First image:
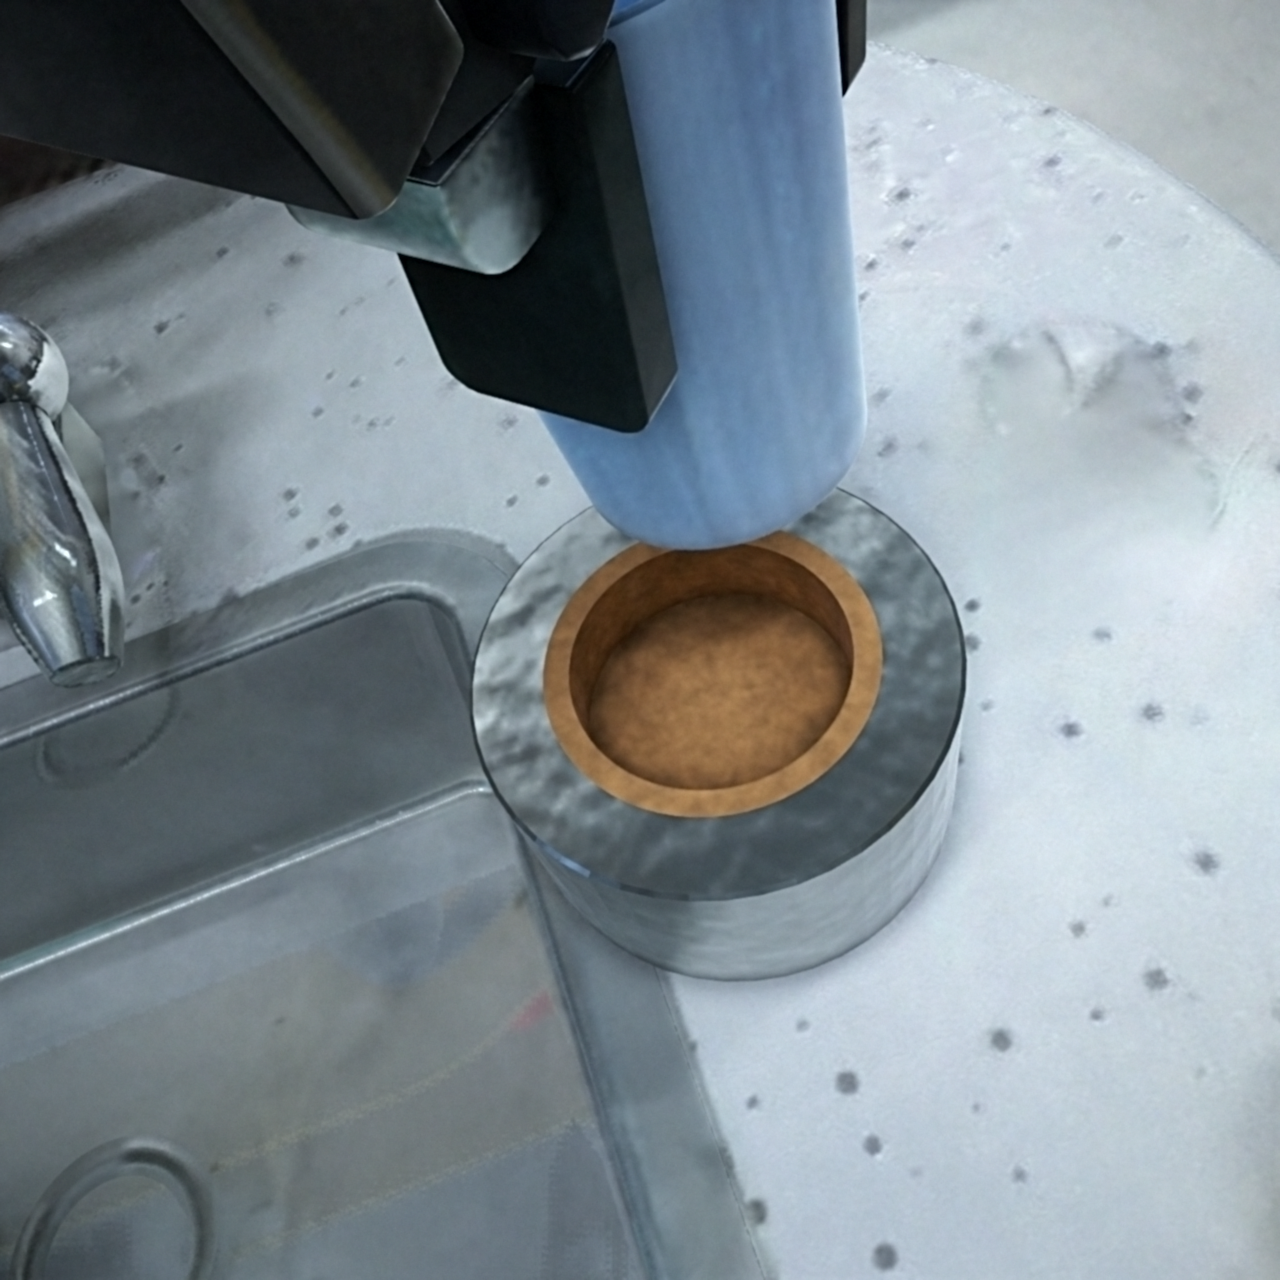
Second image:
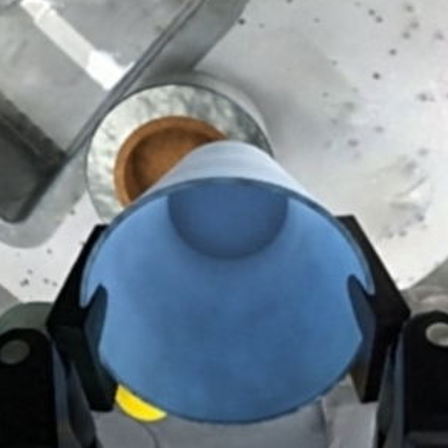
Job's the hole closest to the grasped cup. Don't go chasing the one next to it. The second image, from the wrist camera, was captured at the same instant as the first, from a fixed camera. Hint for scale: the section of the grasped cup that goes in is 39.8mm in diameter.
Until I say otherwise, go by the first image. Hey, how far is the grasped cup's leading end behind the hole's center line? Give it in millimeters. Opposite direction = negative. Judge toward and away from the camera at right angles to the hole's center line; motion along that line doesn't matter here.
+16.7
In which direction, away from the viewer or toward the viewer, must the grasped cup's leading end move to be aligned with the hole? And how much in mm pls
Toward, 16.7 mm
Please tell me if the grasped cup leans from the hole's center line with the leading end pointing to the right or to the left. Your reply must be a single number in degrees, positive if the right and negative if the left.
+5.8
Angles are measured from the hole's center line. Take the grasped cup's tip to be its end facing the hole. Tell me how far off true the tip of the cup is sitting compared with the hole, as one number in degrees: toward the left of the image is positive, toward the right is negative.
-5.8°
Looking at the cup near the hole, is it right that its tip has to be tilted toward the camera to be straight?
No
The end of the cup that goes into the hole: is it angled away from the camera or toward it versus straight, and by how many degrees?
Toward the camera, 4.9°
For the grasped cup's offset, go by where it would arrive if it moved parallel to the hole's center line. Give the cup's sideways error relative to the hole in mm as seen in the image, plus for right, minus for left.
+8.0 mm
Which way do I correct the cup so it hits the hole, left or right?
left
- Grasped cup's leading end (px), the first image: [722, 441]
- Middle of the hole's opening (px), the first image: [708, 658]
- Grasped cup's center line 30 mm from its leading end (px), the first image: [660, 253]
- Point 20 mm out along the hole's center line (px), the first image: [688, 578]
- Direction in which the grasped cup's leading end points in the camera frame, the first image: [0.29, 0.57, 0.77]
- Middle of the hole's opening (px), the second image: [178, 181]
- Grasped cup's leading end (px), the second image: [227, 202]
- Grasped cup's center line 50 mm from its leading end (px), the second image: [227, 277]
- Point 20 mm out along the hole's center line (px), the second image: [170, 204]
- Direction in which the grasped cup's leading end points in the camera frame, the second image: [-0.08, -0.16, 0.98]
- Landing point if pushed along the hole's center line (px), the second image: [228, 172]
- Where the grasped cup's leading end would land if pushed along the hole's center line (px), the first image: [742, 553]
